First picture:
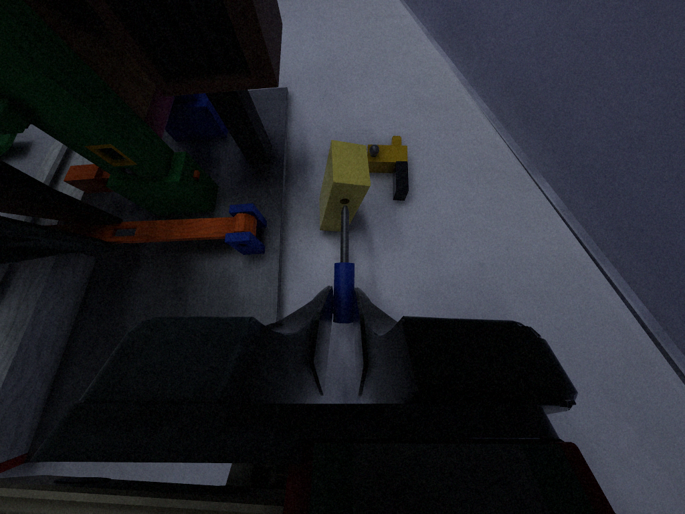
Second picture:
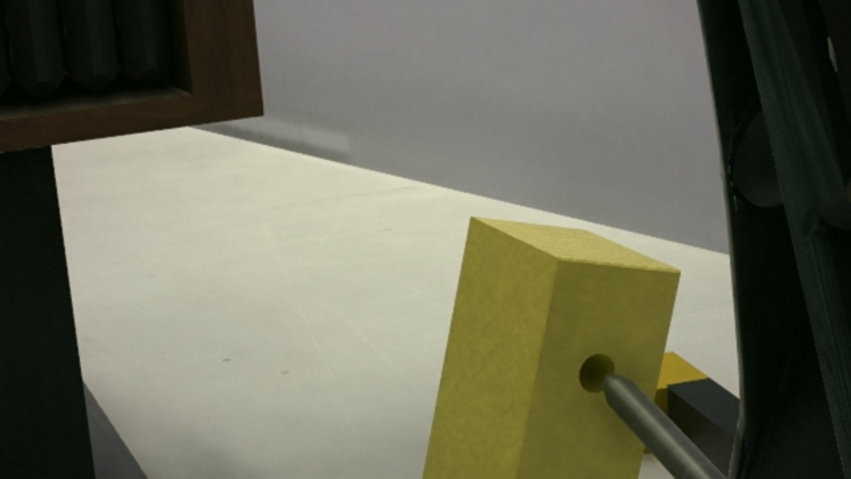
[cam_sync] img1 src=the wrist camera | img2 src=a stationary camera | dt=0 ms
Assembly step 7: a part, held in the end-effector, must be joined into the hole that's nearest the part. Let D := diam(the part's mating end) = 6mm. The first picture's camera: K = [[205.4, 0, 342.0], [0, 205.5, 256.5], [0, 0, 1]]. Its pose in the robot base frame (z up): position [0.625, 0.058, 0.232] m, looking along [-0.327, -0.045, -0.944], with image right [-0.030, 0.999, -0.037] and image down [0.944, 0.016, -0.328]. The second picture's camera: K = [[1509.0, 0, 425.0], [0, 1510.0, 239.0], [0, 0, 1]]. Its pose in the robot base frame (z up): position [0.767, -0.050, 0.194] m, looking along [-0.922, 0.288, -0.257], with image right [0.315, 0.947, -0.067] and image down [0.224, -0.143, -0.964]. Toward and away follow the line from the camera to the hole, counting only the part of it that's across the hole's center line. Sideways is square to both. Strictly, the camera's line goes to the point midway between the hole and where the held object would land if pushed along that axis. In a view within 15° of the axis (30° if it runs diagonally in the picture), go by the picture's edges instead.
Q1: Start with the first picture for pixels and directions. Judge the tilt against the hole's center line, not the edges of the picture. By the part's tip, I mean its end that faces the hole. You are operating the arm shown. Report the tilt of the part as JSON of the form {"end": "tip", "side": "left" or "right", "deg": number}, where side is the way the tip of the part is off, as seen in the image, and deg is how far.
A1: {"end": "tip", "side": "right", "deg": 4}
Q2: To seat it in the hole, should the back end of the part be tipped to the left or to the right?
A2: right
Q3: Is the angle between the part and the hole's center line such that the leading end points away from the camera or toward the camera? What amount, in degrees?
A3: 10° toward
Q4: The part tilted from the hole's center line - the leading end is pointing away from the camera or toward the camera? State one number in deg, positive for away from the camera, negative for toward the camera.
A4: -10
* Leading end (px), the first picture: (345, 205)
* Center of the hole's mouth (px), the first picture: (344, 201)
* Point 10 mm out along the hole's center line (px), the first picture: (345, 213)
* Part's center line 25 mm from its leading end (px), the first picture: (344, 238)
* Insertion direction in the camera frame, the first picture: [-0.05, -0.94, 0.33]
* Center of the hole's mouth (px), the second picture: (597, 373)
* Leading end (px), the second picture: (609, 380)
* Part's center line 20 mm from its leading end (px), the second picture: (662, 437)
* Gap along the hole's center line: 4 mm
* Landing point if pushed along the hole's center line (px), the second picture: (598, 373)
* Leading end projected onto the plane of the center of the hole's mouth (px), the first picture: (344, 201)
